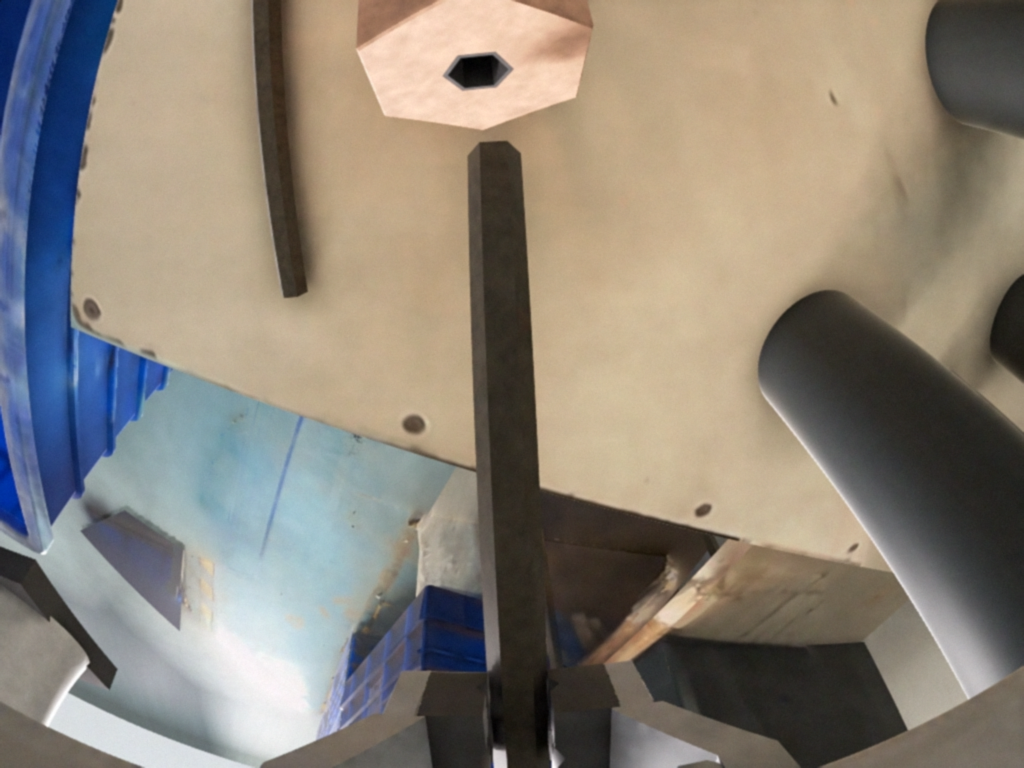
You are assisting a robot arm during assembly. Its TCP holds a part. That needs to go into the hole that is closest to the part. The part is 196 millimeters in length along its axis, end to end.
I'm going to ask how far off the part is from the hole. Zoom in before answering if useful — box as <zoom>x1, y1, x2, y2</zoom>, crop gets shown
<zoom>340, 40, 670, 370</zoom>
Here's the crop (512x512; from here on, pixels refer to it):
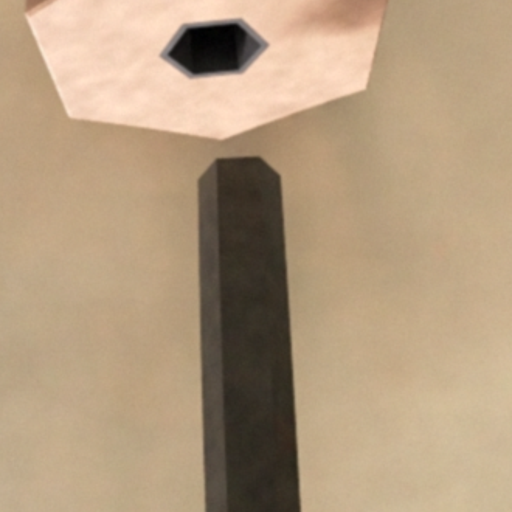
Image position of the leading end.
(239, 177)
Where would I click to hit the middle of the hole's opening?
(214, 49)
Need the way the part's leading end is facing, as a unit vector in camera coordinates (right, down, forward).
[-0.05, -0.99, 0.14]
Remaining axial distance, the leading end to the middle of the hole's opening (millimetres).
16.8 mm
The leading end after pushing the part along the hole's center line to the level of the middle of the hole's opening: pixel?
(227, 69)
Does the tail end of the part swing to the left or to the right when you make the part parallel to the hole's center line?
right
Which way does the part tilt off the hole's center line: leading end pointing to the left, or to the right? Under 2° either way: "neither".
right
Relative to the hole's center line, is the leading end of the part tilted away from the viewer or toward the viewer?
away
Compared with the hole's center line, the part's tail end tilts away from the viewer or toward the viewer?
toward
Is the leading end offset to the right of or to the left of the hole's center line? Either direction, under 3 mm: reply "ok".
ok
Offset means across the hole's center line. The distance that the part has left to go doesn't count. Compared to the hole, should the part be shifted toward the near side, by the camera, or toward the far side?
Toward the near side, 4.8 mm.
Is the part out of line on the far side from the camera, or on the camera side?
On the far side from the camera, 4.8 mm.
